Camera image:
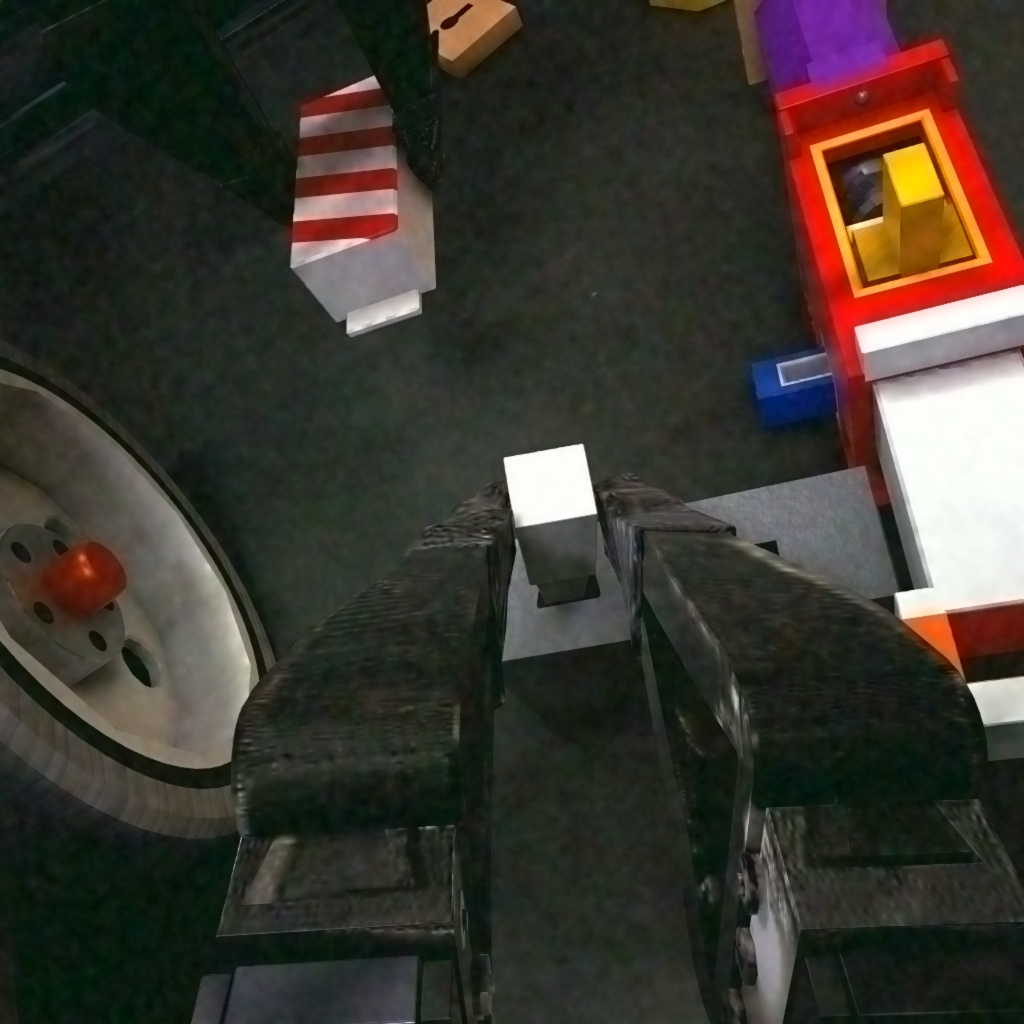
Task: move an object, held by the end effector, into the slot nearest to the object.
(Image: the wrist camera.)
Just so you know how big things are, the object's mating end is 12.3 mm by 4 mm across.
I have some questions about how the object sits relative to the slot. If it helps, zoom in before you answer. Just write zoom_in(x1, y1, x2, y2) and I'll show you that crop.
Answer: zoom_in(440, 470, 640, 670)
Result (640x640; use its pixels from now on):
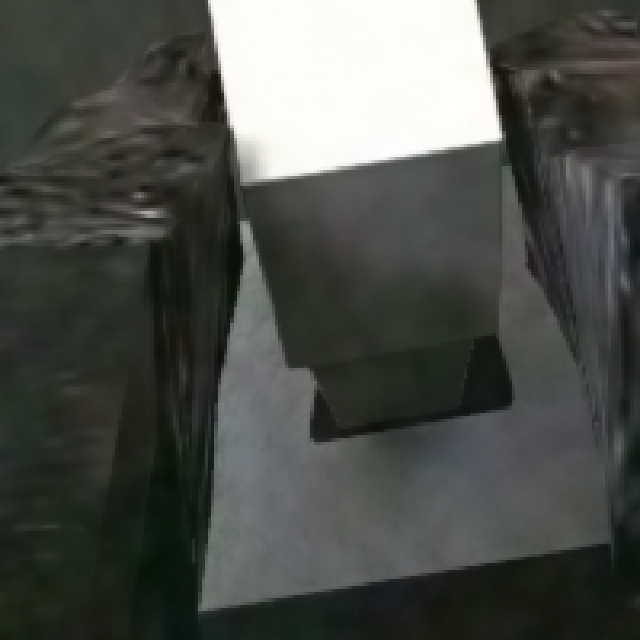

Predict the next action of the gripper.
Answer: Tilt the object's rear end 15.7° left and 10.6° up in the image, pivoting on its leading end. Roll it 4.8° clockwise, as seen from its rear end. Shift the object 3 mm up in the image. Then guide it straight in.

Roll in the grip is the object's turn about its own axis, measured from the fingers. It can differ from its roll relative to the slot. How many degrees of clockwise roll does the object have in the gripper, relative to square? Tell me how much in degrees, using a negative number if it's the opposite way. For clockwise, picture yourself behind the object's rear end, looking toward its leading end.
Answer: -6.4
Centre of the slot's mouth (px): (408, 382)
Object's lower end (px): (394, 391)
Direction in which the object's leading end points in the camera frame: [0.09, 0.33, 0.94]
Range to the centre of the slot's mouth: 20.6 cm
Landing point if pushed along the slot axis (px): (412, 415)
